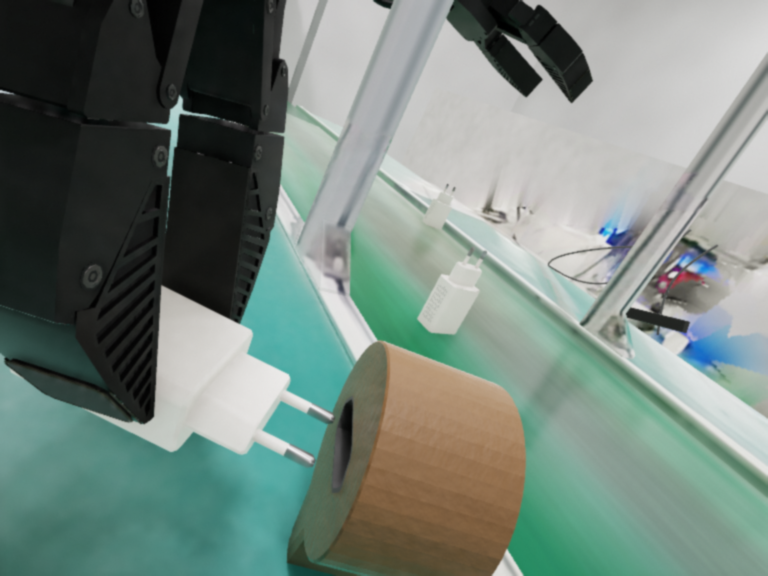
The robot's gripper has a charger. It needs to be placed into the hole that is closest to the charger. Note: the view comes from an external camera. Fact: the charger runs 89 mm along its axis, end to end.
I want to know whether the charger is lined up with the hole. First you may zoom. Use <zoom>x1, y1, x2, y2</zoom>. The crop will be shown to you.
<zoom>0, 186, 390, 576</zoom>
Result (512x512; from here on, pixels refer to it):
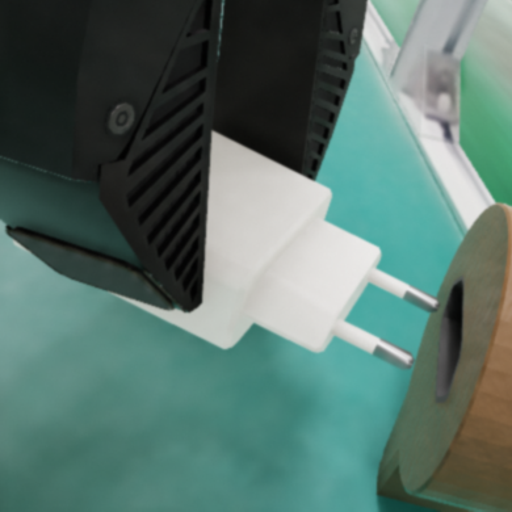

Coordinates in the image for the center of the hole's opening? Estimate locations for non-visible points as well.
(450, 333)

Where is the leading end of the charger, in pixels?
(426, 334)

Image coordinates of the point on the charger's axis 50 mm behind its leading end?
(236, 240)

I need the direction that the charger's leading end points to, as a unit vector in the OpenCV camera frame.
[0.90, 0.44, 0.00]

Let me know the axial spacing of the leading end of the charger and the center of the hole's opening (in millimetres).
5 mm

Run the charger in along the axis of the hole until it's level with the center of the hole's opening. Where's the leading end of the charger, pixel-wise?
(445, 340)

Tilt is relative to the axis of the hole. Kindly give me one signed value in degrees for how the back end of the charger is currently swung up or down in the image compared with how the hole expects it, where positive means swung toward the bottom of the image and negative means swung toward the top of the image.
-8°

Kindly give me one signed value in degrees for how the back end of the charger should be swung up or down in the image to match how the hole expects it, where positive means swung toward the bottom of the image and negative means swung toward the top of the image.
+8°

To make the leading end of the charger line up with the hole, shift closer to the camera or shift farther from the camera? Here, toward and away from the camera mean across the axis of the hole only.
closer

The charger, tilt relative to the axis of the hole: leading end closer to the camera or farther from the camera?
closer

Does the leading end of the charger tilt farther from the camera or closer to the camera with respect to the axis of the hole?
closer
